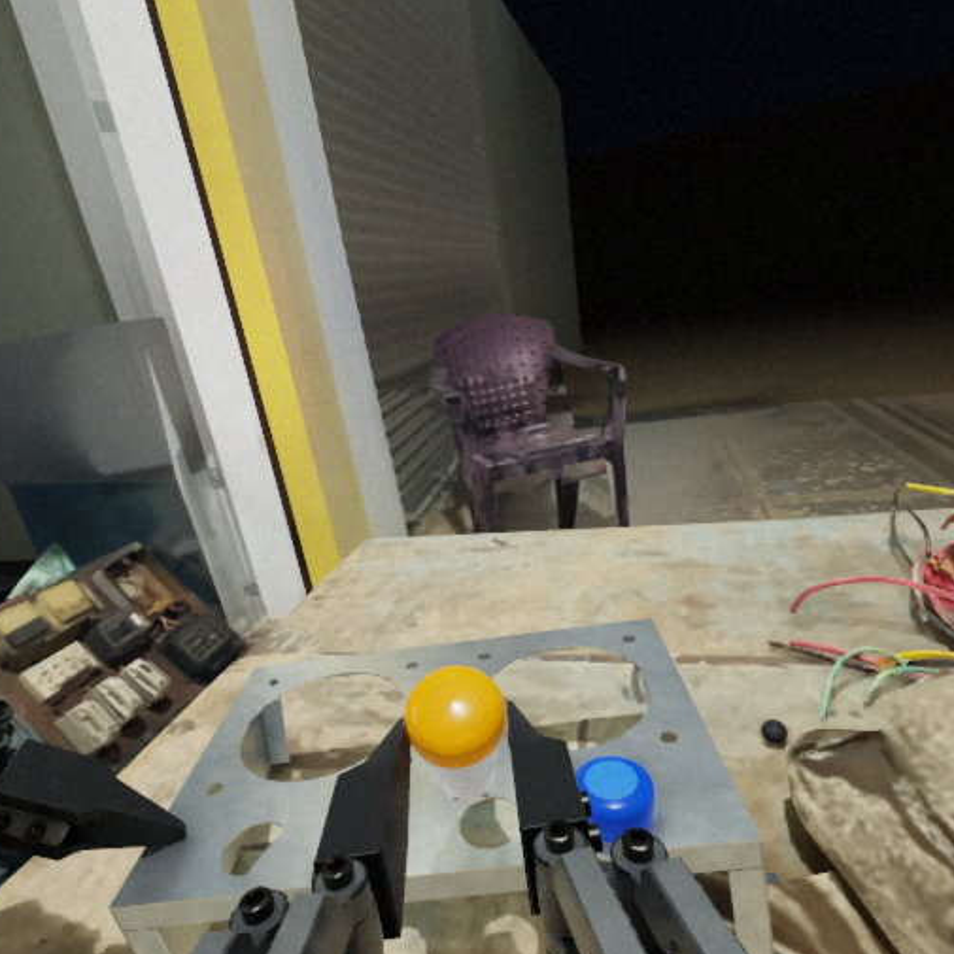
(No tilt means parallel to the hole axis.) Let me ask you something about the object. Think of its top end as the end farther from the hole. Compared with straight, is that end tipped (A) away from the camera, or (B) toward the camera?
B
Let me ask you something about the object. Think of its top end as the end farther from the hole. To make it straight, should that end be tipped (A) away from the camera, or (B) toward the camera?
A
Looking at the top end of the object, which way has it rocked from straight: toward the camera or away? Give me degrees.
Toward the camera, 24°
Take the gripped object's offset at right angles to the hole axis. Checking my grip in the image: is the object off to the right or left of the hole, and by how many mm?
Left, 4 mm
